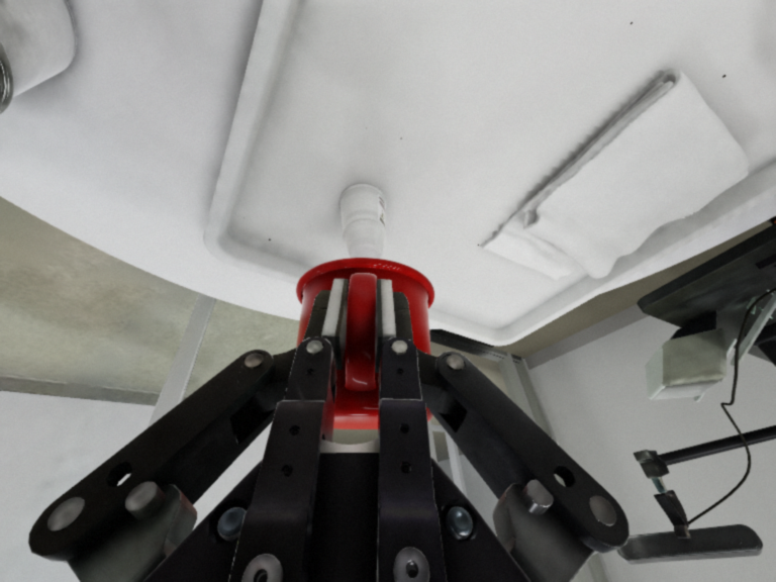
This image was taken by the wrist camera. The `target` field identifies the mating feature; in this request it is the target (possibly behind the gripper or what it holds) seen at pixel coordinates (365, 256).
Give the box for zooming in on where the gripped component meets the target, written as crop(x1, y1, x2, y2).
crop(230, 190, 470, 430)
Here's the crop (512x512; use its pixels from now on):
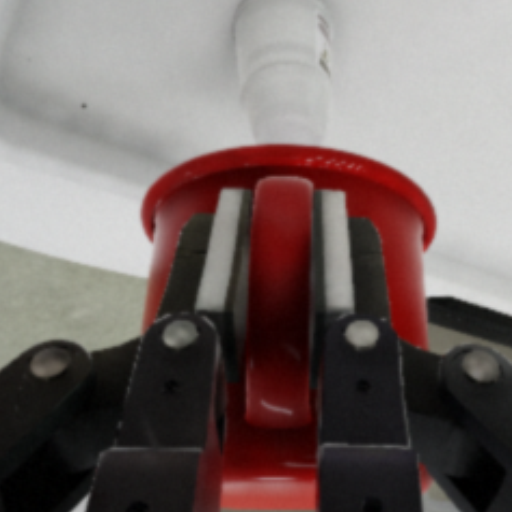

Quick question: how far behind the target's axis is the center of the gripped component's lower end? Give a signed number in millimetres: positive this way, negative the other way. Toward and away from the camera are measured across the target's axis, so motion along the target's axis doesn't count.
-13.2

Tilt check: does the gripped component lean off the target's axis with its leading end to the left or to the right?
right

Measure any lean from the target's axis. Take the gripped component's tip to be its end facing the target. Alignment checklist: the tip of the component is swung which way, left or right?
right

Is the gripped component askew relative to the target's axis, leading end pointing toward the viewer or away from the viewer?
toward

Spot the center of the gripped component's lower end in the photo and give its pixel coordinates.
[290, 222]

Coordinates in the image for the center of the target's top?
[289, 141]

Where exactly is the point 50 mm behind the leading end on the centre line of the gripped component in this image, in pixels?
[284, 377]

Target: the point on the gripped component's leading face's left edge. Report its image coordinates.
[146, 220]

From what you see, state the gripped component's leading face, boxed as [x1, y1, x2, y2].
[143, 139, 433, 279]

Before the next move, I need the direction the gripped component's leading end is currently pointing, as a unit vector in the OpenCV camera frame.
[0.00, -0.87, 0.49]

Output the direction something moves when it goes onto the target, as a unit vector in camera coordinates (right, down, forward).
[-0.08, -0.78, 0.62]

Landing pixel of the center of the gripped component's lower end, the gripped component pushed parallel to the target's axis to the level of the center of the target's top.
[285, 115]

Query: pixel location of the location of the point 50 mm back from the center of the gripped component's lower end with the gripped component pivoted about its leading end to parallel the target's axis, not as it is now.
[297, 366]
